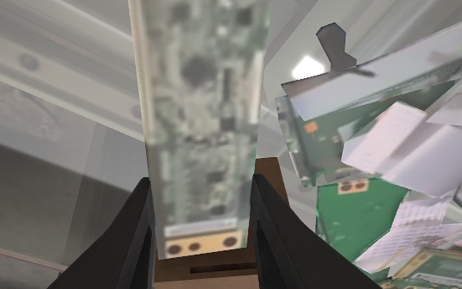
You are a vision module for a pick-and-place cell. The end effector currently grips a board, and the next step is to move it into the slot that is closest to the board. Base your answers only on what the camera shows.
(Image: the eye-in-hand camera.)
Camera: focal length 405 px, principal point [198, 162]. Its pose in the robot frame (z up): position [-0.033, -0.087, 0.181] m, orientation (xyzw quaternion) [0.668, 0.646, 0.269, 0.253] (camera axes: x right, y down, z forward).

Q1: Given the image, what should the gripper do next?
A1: Tilt the board's tail end 5° left and 4° toward the camera, pivoting on its leading end. Turn it 8° clockwise, as seen from its tail end. Move the board 11 mm right. Then slide it straight in.
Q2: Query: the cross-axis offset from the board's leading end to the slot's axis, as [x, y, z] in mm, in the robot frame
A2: [-0.8, 11.2, 0.1]
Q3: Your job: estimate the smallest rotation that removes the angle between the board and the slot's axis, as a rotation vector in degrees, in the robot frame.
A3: [0, 4, 5]
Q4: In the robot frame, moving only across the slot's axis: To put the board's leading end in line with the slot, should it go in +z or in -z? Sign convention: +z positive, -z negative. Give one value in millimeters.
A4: 0
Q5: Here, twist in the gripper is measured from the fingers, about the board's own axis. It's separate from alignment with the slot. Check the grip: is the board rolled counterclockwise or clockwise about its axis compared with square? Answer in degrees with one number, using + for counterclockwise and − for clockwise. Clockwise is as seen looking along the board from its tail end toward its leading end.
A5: 8
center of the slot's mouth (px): [232, 267]
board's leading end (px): [202, 251]
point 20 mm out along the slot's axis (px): [231, 237]
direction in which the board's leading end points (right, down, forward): [0.01, 0.77, 0.64]
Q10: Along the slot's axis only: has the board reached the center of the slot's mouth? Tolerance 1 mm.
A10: no
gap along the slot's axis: 12 mm
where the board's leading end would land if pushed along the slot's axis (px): [205, 269]
